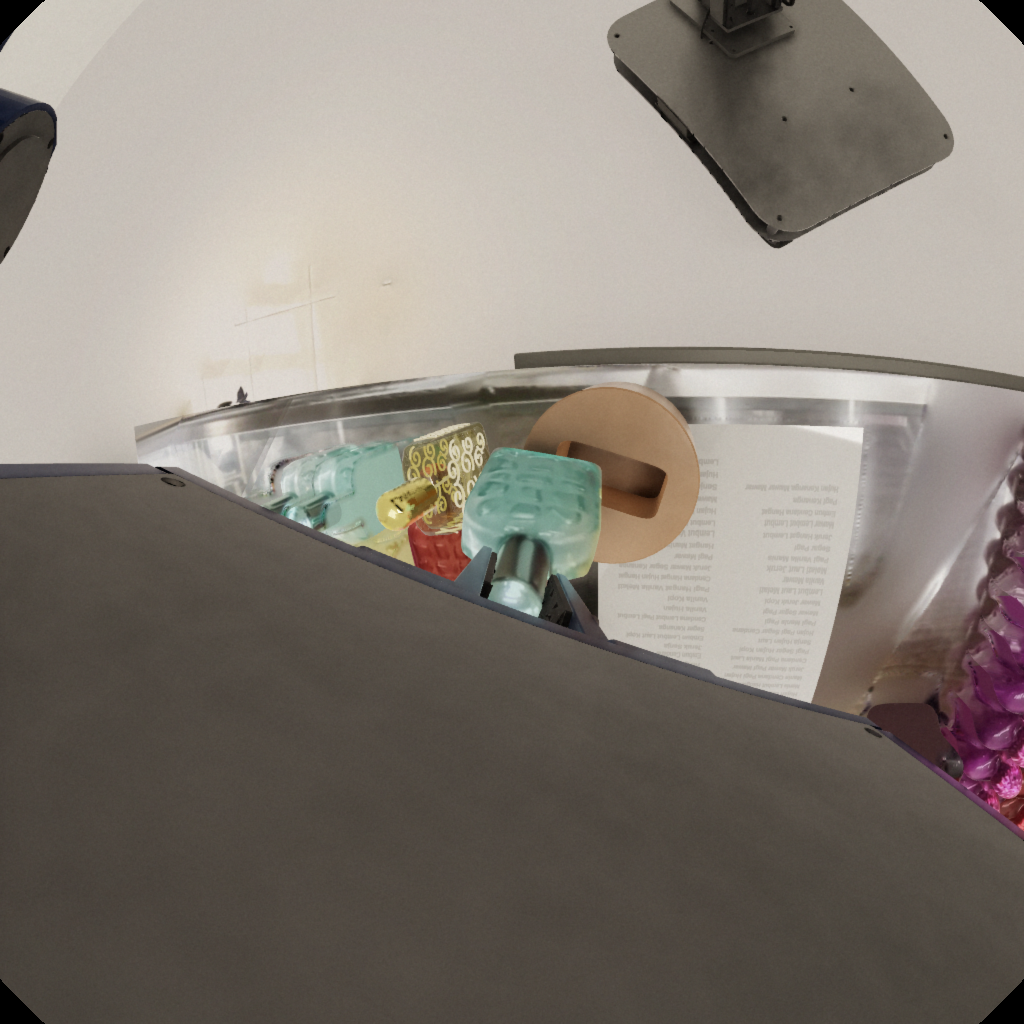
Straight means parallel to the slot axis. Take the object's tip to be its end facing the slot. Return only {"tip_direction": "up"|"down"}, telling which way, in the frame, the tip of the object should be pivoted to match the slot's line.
{"tip_direction": "down"}

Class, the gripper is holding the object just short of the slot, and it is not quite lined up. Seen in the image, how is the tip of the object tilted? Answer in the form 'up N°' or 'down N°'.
up 10°

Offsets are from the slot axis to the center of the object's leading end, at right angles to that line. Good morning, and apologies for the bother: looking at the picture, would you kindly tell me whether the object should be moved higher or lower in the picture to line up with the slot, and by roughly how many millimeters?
Lower, by 1.4 mm

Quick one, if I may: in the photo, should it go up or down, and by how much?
Down, 1.4 mm

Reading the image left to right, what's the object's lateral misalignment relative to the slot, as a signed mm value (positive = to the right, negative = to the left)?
-33.3 mm

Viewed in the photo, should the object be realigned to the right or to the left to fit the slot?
Right

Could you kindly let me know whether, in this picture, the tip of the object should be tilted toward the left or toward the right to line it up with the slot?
The tip should be tilted toward the right.

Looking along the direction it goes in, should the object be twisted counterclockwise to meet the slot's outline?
No.

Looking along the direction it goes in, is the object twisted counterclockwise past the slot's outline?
Yes.

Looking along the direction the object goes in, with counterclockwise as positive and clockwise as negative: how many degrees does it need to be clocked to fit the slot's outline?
-4°
